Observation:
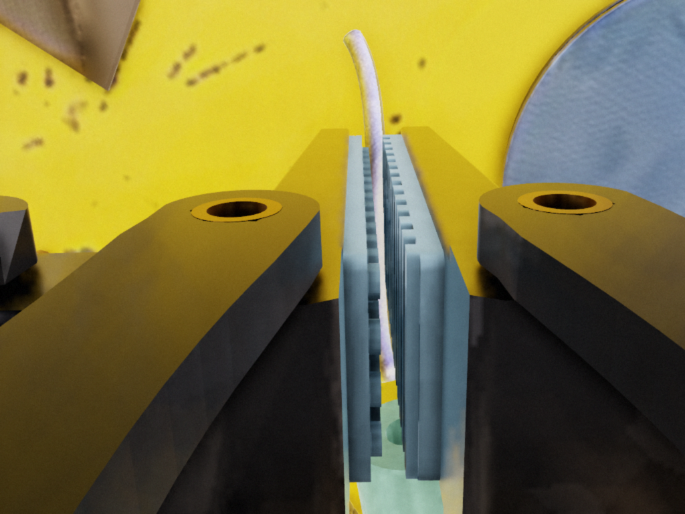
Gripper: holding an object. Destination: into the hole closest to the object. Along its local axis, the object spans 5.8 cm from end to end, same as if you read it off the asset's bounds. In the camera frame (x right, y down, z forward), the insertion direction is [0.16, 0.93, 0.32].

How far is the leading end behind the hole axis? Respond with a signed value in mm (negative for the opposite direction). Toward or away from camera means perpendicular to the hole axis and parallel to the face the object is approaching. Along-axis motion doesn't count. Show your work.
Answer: Leading end at (389, 382), hole at (413, 430)
Gap along the axis ≈ 9.3 mm
Pushed straight in, it lands at (397, 432)
Its miss has a component of 0.1 px toward the viewer
Scale that way ≈ 3.5 px/mm
Offset = 0.1 / 3.5 = 0.0 mm
Answer: 0.0

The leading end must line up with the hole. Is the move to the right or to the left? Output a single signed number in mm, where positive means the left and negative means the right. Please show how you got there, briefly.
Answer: Leading end at (389, 382), hole at (413, 430)
Gap along the axis ≈ 9.3 mm
Pushed straight in, it lands at (397, 432)
Its miss has a component of 15.8 px to the left
Scale that way ≈ 6.2 px/mm
Offset = 15.8 / 6.2 = 2.5 mm
Answer: -2.5

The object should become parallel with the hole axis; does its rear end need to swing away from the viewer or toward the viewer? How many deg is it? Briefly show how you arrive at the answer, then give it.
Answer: If it were straight, the object would be seen about 61° from end-on
It's seen about 86° from end-on
Its rear end leans 86 - 61 = 25° away from the viewer, so its leading end points toward the viewer
Answer: 25° toward
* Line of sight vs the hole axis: 57°
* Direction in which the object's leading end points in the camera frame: [0.06, 0.99, -0.11]
